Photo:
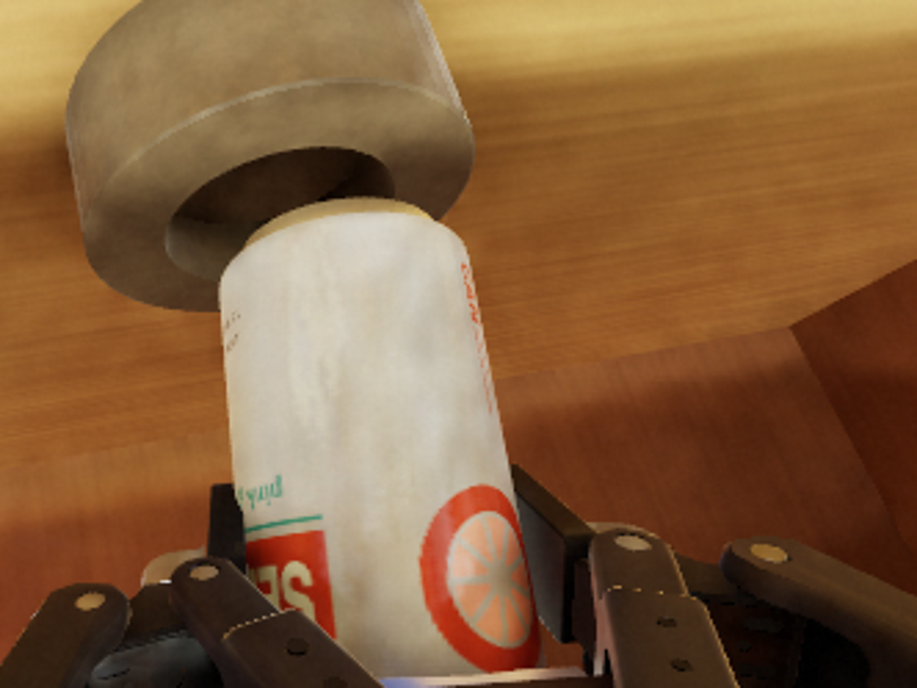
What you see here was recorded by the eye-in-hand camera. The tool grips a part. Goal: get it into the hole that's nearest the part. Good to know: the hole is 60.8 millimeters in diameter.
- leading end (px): (336, 247)
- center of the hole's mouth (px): (280, 223)
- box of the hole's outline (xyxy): [165, 146, 394, 281]
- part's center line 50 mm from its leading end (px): (363, 452)
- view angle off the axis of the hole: 60 degrees
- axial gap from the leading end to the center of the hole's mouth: 15.5 mm
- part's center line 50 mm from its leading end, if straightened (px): (396, 446)
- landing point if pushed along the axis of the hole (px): (320, 194)

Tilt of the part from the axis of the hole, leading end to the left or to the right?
right

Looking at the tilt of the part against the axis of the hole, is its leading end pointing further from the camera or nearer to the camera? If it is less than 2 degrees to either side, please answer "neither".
neither

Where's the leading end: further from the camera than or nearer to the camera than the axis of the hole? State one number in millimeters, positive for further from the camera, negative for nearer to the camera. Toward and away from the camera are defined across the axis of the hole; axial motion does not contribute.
-8.0

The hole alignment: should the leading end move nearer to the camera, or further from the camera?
further
